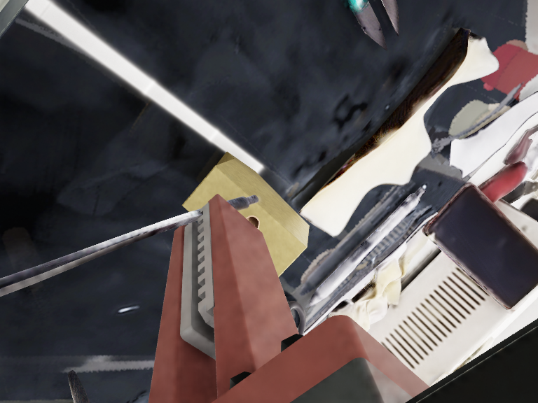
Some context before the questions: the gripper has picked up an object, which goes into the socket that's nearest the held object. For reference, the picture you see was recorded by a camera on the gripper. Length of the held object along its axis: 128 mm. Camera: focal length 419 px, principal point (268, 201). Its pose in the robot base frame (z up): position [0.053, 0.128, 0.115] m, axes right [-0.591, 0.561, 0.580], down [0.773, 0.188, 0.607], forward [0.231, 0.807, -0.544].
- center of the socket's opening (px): (252, 223)
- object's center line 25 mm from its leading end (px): (222, 209)
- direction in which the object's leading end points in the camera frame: [0.37, -0.14, 0.92]
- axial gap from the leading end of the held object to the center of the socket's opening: 5.4 mm
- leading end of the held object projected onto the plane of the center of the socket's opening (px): (257, 196)
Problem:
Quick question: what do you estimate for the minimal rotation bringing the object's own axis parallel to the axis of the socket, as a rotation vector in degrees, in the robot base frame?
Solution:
[-13, -4, -7]
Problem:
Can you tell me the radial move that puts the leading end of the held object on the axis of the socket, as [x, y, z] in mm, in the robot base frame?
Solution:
[9.8, 2.4, 3.9]
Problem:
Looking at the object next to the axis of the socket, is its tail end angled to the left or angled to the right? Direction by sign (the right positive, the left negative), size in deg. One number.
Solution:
-14.8
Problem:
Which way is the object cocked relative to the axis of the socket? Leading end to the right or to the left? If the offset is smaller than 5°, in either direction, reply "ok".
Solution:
right
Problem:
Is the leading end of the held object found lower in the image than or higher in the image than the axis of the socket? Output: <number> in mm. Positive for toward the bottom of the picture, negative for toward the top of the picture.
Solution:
-10.6
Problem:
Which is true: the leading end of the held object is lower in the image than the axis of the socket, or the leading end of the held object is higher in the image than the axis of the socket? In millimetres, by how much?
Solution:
10.6 mm higher
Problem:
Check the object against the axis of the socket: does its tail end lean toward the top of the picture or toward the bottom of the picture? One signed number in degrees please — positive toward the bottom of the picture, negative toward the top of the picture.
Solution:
-1.1
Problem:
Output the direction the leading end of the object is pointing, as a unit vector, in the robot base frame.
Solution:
[-0.12, 0.92, -0.37]
